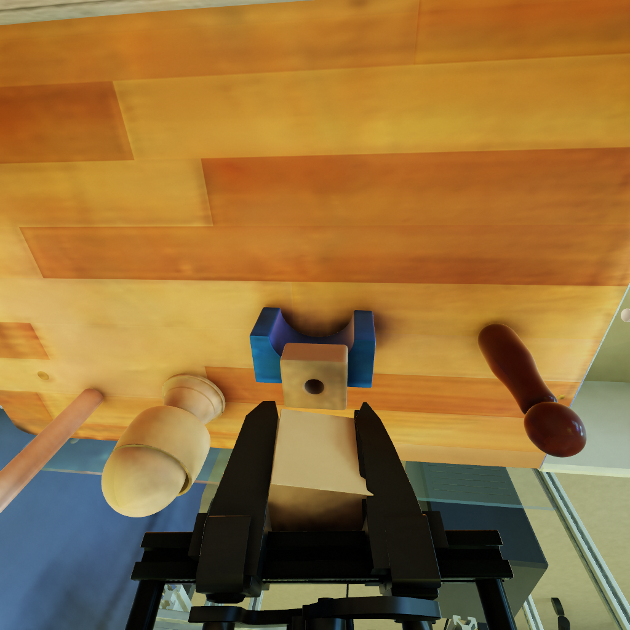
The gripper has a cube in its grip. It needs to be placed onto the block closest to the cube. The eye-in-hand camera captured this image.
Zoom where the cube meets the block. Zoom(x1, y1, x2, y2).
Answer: zoom(170, 290, 460, 580)
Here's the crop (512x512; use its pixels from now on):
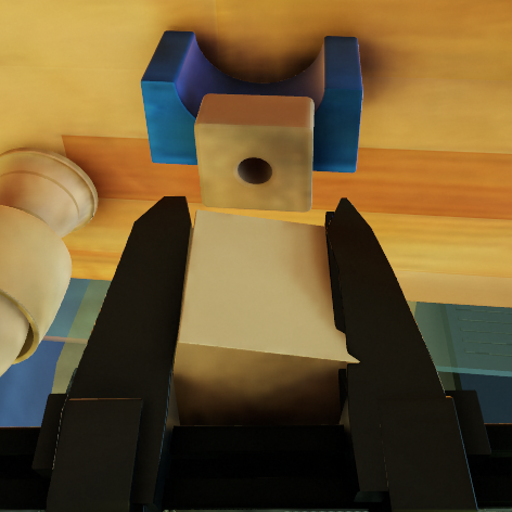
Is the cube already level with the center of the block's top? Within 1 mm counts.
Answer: no
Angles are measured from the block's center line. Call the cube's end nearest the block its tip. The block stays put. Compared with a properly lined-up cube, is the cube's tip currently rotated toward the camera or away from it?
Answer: The tip is rotated 3° away from the camera.
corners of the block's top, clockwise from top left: [191, 124], [313, 128], [311, 215], [201, 209]
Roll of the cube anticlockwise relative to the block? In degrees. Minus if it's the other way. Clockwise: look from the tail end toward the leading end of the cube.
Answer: -11
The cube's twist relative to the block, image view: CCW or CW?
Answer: CW
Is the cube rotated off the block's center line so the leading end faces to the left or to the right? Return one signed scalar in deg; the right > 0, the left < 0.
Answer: -5
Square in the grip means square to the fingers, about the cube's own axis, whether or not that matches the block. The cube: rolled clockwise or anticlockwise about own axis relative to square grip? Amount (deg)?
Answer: clockwise, 11°
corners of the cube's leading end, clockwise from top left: [196, 208], [341, 227], [312, 320], [181, 304]
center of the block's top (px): [254, 171]
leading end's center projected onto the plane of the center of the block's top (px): [269, 167]
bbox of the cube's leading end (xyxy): [181, 208, 341, 320]
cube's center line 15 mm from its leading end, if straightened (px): [249, 334]
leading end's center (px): [257, 268]
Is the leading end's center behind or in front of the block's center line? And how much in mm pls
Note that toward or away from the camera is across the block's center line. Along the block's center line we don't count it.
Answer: in front, 2.2 mm
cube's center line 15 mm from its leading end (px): [257, 332]
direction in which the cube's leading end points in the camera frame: [0.01, -0.47, 0.88]
